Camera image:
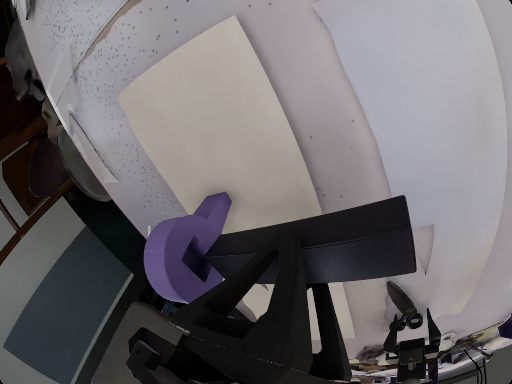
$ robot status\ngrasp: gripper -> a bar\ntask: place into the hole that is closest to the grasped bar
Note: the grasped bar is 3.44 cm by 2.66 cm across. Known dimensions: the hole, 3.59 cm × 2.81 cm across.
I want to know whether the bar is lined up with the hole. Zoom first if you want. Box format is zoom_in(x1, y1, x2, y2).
zoom_in(140, 134, 390, 384)
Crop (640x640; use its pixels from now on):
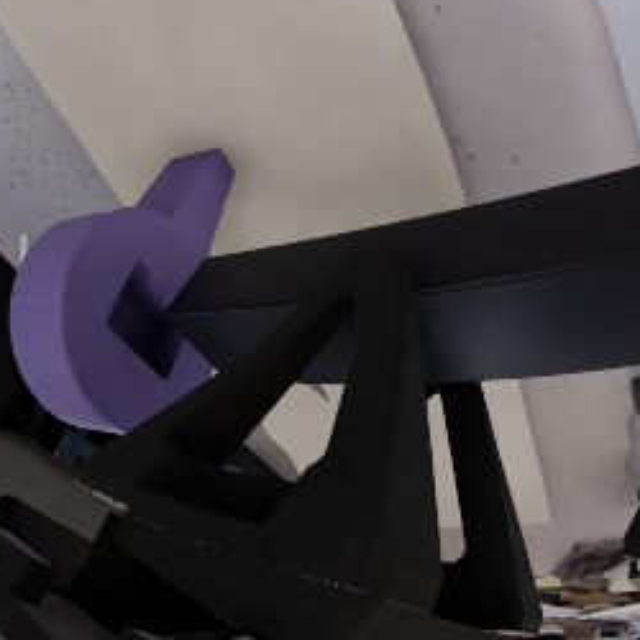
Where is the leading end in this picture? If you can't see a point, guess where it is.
[213, 319]
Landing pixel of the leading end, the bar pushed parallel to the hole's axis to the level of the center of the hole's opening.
[166, 321]
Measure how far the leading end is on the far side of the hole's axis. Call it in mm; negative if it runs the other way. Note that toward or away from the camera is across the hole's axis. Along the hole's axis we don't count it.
+7.5
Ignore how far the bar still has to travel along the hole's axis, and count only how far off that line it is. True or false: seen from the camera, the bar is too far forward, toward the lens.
False
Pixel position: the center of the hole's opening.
[152, 321]
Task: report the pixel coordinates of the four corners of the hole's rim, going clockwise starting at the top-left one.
[138, 257], [192, 319], [166, 382], [104, 322]
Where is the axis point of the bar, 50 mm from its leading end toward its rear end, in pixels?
[331, 311]
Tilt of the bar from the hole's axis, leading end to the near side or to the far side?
far side
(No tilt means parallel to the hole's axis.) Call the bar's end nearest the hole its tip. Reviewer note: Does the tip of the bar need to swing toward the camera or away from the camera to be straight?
The tip needs to swing 14° toward the camera.
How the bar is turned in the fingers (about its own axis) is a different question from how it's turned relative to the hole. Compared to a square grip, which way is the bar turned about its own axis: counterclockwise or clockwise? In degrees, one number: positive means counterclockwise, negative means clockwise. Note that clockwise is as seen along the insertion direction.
-6
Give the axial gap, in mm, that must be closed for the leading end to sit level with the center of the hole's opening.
20.9 mm
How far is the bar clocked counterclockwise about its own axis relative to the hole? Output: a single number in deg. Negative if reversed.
-7
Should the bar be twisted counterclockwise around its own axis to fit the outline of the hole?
yes
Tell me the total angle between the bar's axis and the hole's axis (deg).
14°
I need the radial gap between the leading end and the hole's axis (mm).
7.5 mm
